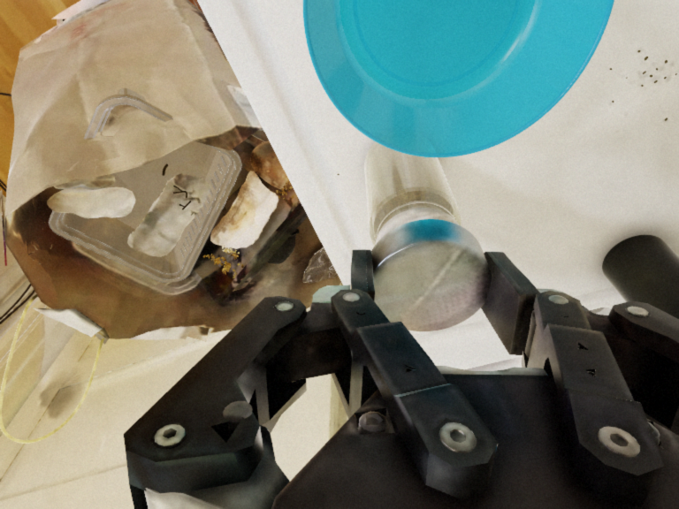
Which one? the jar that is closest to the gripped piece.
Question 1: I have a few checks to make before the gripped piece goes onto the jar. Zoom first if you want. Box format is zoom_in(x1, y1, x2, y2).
zoom_in(300, 160, 510, 370)
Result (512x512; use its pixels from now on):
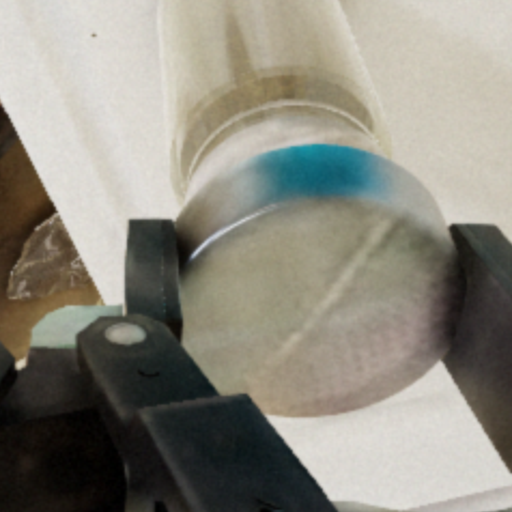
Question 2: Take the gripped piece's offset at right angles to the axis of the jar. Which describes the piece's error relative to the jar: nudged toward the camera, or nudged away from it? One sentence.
It's nudged toward the camera.
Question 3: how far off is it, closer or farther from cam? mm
closer, 6.6 mm
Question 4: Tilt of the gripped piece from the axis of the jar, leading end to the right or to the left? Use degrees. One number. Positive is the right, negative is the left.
+1
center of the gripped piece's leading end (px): x=302, y=259
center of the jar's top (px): x=294, y=225
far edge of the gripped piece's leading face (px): x=325, y=356
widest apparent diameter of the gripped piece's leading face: 284 px
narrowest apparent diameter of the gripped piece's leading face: 215 px
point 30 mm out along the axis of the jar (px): x=320, y=340
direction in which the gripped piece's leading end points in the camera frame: [0.02, -0.61, 0.79]
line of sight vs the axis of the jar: 37°
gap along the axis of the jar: 18.0 mm
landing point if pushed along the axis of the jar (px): x=288, y=195
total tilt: 1°
